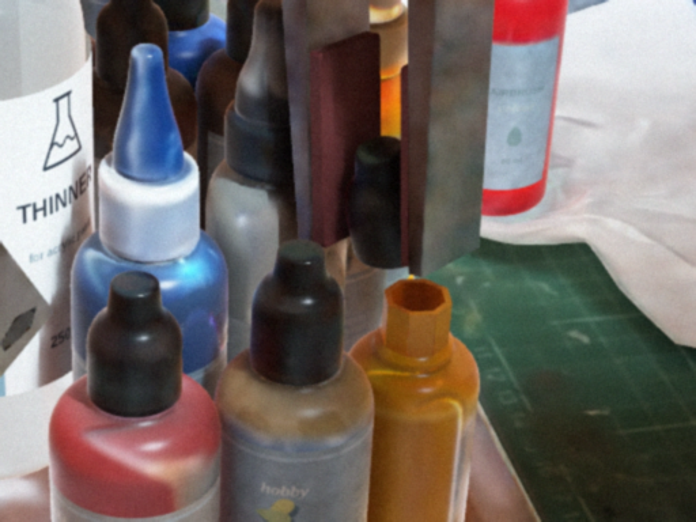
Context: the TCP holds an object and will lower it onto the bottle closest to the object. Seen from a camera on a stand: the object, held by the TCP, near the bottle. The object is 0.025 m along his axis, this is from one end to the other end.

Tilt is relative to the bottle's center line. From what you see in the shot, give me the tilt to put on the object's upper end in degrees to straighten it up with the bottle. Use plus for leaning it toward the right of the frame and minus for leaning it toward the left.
13°

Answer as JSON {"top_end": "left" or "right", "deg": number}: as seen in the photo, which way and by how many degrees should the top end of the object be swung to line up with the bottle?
{"top_end": "right", "deg": 13}

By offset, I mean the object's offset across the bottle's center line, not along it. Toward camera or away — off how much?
3.0 mm away from the camera.

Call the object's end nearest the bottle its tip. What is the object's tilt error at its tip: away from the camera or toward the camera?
The tip is off by 4° away from the camera.

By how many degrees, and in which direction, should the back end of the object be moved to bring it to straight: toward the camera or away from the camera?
4°, away from the camera

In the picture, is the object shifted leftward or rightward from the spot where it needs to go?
It's shifted leftward.
